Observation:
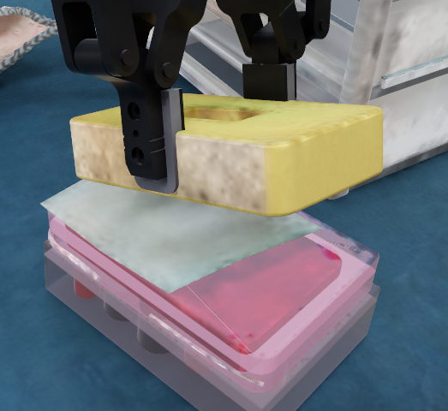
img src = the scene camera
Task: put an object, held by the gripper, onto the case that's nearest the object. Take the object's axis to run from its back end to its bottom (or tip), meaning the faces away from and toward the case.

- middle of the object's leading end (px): (222, 174)
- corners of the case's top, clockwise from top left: (34, 204), (161, 130), (382, 253), (264, 367)
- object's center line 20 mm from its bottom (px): (219, 125)
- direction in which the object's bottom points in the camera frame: [0.07, 0.95, 0.29]
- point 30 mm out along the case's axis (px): (207, 172)
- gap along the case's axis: 29.3 mm
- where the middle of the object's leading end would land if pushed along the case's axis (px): (218, 228)

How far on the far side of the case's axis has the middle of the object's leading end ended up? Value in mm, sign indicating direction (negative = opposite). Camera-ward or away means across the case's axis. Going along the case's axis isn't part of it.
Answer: +0.5

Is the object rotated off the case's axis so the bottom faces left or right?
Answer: right

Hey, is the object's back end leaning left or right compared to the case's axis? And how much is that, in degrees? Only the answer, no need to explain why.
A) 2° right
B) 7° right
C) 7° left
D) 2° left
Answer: C

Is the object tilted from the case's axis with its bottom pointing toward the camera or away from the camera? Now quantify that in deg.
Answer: toward, 23°
